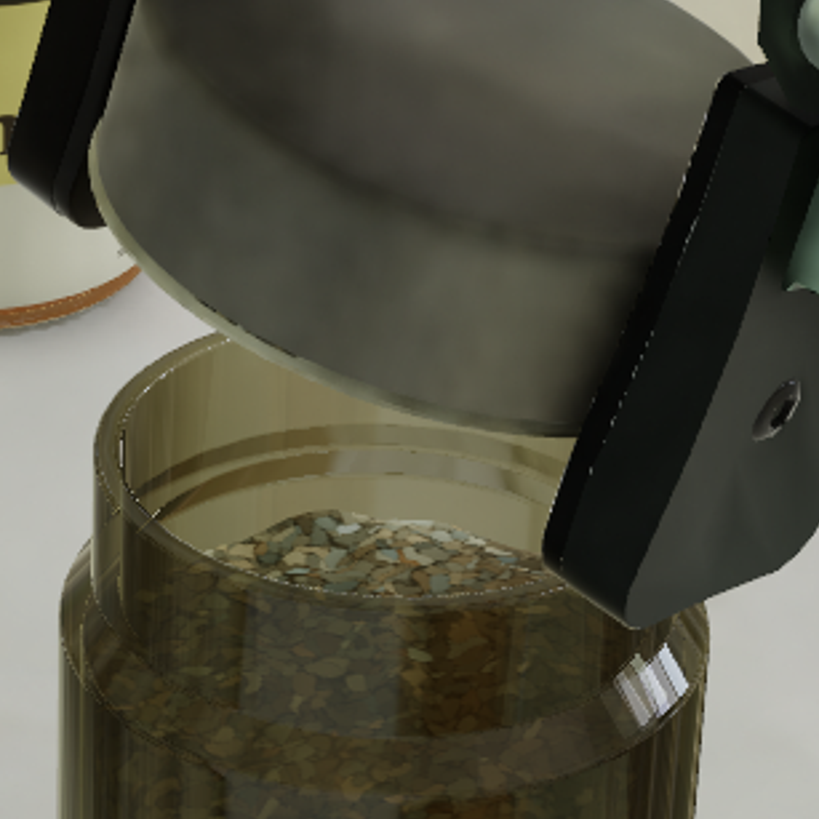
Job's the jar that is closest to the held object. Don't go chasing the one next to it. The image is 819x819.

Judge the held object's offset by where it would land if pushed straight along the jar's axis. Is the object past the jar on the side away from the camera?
Yes
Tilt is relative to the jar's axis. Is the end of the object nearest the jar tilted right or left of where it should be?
left
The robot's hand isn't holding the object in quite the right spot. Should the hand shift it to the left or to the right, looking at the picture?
It should shift it to the left.
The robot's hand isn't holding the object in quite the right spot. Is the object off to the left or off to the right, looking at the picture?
It's off to the right.
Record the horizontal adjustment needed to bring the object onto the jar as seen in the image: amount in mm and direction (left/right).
1.6 mm left
